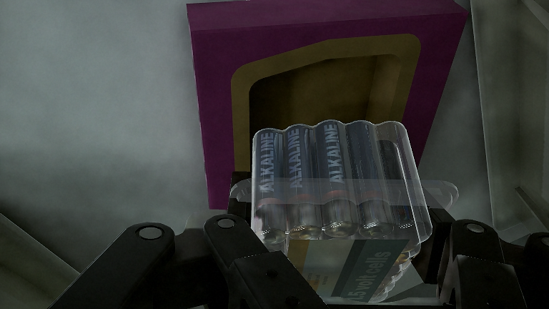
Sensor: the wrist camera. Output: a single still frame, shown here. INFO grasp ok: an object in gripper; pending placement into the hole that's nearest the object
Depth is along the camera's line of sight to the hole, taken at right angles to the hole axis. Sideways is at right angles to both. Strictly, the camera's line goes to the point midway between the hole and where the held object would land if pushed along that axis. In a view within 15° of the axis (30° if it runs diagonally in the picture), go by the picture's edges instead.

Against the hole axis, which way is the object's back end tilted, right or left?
Left

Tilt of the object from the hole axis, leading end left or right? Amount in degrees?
15.1° right

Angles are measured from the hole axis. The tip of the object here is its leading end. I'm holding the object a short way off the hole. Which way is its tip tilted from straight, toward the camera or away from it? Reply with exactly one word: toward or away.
toward

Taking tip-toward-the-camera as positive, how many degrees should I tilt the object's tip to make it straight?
-6.5 degrees

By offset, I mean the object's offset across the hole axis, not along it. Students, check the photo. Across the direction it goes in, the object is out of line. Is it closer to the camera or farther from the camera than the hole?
Farther

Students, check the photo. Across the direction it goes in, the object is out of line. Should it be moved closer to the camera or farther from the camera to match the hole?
Closer

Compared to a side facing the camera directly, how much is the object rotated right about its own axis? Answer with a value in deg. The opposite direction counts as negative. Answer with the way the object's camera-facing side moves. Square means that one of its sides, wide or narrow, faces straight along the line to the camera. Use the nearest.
10.2
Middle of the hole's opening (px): (320, 135)
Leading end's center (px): (320, 171)
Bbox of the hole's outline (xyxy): [249, 54, 399, 200]
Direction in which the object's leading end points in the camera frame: [-0.01, -0.79, 0.61]
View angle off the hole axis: 42.2°
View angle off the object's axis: 55.0°
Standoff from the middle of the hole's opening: 13.1 mm
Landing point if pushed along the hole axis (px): (311, 151)
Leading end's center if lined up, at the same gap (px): (329, 155)
